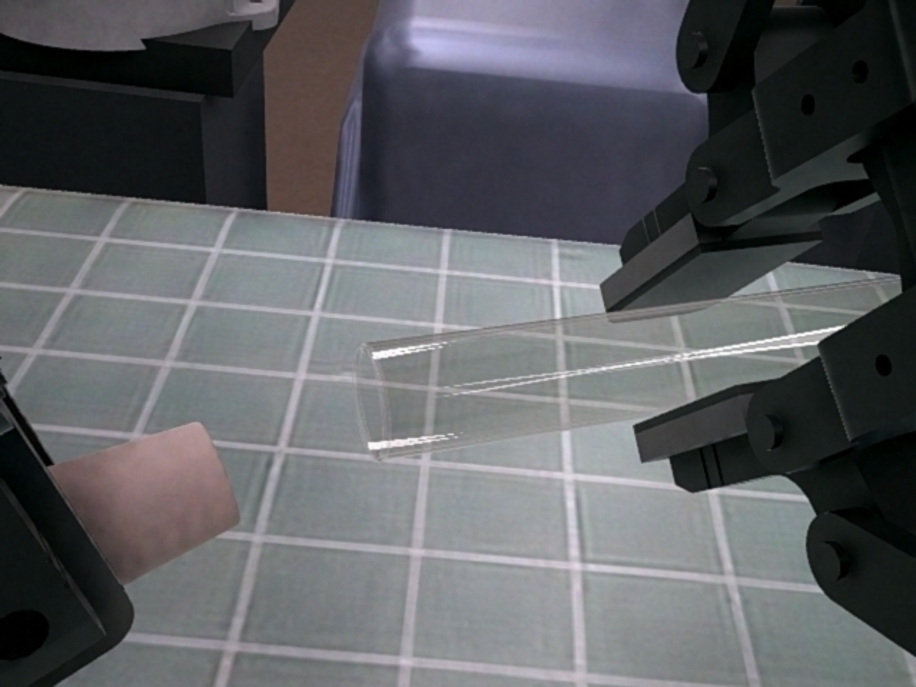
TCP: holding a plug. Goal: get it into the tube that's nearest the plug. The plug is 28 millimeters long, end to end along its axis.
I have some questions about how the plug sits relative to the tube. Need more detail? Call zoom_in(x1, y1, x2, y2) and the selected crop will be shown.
zoom_in(0, 147, 540, 687)
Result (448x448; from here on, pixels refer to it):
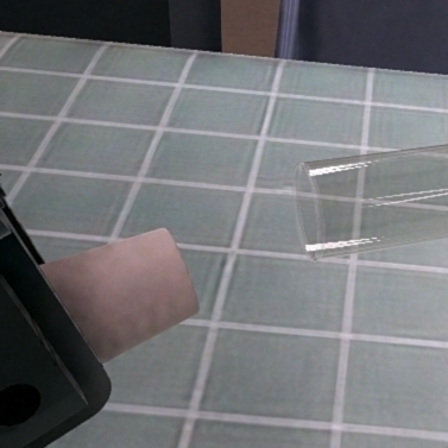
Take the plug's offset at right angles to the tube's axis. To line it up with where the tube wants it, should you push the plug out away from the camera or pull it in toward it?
Push out
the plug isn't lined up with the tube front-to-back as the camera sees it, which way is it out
forward, toward the camera
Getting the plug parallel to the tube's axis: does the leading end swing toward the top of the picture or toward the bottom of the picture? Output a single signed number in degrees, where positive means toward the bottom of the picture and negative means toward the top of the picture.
14
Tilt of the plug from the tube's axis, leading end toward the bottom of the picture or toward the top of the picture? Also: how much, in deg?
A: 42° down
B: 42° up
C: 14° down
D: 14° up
D
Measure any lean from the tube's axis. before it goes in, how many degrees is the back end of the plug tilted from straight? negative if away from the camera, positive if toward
+2°
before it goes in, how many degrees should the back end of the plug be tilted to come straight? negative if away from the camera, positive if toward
-2°
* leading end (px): [182, 269]
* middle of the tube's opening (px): [304, 212]
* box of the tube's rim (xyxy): [293, 169, 316, 255]
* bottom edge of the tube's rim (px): [311, 255]
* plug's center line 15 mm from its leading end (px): [94, 306]
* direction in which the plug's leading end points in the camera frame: [0.87, -0.35, 0.35]
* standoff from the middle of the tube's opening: 25 mm
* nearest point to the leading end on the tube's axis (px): [171, 231]
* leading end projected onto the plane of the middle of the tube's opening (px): [327, 246]
